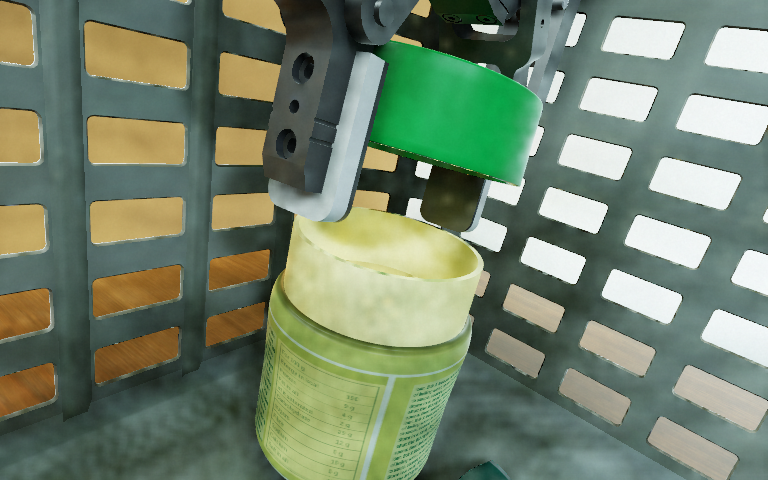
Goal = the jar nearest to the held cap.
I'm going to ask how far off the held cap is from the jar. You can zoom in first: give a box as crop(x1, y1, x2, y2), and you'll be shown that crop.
crop(240, 0, 600, 360)
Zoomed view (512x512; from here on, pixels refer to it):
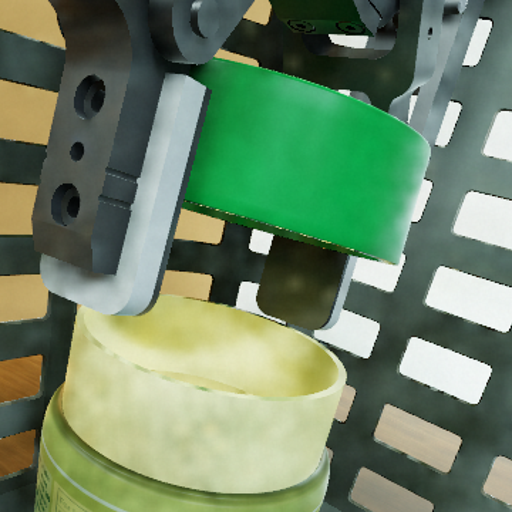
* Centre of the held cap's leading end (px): [238, 221]
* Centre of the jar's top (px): [213, 337]
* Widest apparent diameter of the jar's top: 277 px
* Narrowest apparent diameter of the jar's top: 88 px
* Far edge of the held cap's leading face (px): [236, 224]
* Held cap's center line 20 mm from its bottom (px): [264, 126]
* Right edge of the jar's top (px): [346, 370]
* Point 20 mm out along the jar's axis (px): [233, 252]
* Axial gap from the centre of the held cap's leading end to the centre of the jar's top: 26.6 mm
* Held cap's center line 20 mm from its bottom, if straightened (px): [261, 124]
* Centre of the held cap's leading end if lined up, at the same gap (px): [241, 222]
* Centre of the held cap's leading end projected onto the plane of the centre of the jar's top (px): [210, 337]
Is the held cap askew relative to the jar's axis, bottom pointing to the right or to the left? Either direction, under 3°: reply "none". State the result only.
none
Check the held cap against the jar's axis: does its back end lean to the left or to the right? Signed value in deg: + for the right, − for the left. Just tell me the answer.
2.4
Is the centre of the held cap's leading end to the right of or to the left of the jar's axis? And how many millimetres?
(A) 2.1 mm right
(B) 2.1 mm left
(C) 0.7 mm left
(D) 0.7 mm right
C
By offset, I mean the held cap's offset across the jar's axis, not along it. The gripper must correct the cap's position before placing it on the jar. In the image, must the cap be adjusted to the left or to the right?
To the right
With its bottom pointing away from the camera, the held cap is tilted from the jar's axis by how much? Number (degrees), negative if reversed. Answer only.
-9.0
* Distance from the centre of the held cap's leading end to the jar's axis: 0.7 mm
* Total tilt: 9.3°
